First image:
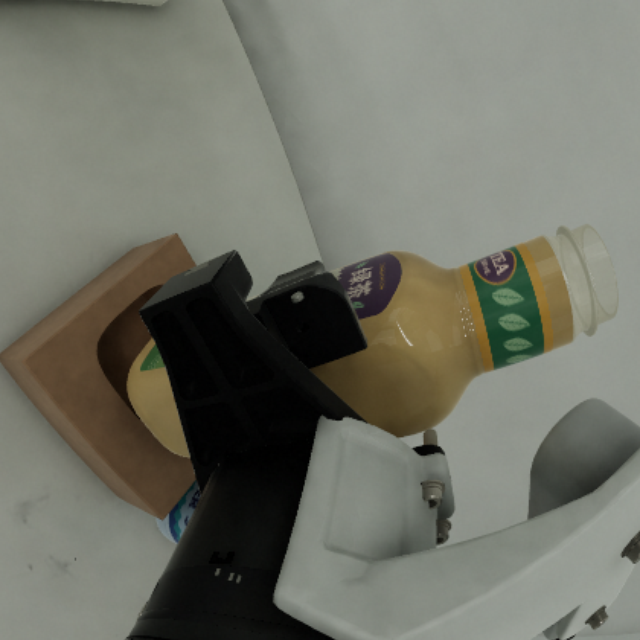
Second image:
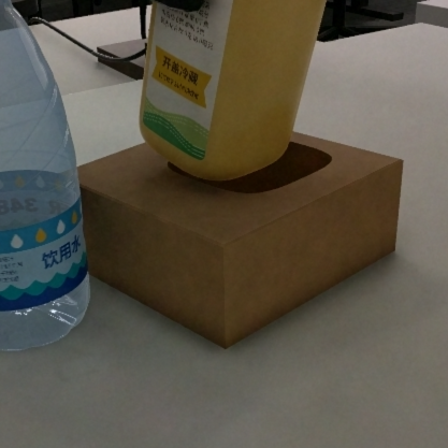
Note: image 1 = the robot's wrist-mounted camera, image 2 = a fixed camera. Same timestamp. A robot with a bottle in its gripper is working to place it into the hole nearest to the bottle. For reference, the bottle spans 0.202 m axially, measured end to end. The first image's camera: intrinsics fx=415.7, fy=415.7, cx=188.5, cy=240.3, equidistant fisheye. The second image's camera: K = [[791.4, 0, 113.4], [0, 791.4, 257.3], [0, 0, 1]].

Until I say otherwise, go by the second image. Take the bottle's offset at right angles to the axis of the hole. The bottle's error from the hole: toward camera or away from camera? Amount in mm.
Toward camera, 2.3 mm.

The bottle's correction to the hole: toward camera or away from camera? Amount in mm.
Away from camera, 2.3 mm.

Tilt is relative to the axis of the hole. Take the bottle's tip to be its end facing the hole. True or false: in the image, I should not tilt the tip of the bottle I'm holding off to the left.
True

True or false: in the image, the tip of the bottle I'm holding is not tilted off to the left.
False

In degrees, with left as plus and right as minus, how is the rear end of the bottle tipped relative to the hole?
-10.8°

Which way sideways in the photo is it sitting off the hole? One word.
left

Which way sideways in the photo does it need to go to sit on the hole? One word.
right

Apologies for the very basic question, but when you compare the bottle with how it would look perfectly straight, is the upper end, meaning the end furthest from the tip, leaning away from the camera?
No

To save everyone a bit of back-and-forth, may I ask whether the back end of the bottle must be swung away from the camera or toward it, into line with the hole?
Away

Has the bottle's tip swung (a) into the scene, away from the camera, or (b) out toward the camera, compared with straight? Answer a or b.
a
